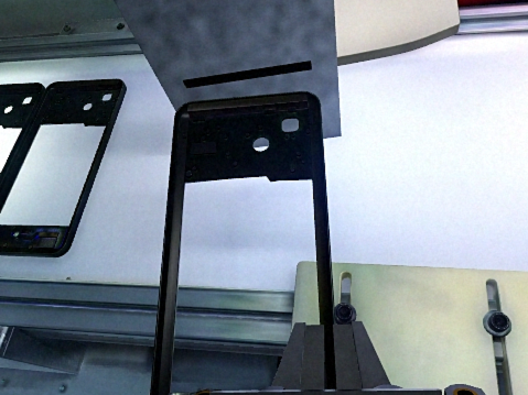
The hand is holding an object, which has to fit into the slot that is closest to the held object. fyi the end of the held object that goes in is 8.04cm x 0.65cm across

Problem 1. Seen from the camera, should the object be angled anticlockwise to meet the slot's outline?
Yes

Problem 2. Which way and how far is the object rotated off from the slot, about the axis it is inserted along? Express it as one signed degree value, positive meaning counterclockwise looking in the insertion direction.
-2°

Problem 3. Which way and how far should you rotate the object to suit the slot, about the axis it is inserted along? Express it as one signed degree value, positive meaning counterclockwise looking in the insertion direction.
+2°

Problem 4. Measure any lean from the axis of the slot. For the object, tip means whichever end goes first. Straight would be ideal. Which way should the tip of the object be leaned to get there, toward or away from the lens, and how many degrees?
Away from the lens, 8°

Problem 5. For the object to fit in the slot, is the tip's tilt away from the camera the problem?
No

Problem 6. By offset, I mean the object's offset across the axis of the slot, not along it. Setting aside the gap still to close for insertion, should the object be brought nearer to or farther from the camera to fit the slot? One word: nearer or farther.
farther

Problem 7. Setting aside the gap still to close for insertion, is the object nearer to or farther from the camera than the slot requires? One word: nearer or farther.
nearer
